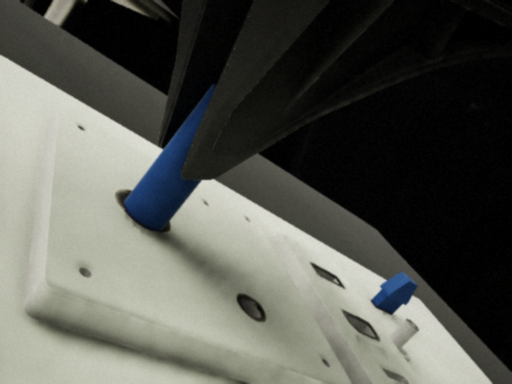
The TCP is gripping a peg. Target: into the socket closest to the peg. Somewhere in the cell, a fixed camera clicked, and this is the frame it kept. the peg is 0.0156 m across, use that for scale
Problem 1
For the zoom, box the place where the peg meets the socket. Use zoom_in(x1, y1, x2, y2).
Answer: zoom_in(60, 150, 190, 280)
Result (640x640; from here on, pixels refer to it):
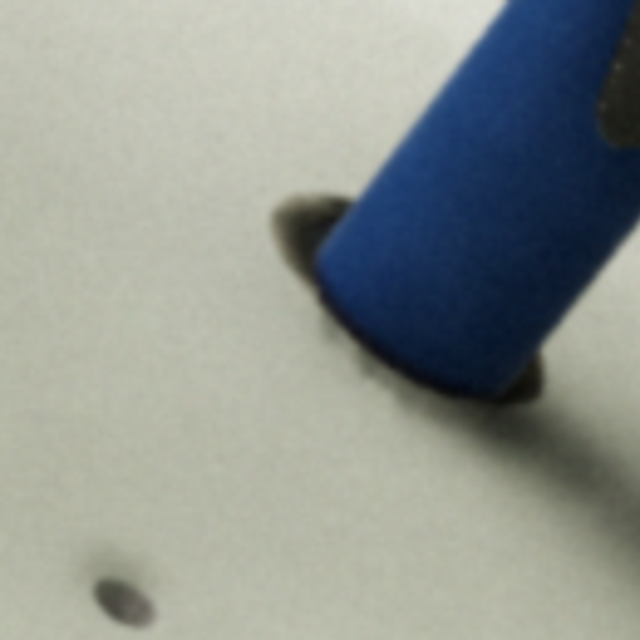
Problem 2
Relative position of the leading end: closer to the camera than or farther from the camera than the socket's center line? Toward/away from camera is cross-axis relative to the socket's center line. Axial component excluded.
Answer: Closer
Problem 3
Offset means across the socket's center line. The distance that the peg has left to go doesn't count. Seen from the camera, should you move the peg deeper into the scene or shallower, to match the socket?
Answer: Deeper
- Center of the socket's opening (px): [416, 297]
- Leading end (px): [408, 326]
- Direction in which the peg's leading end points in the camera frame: [-0.62, 0.75, 0.22]
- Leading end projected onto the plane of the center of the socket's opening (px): [402, 335]
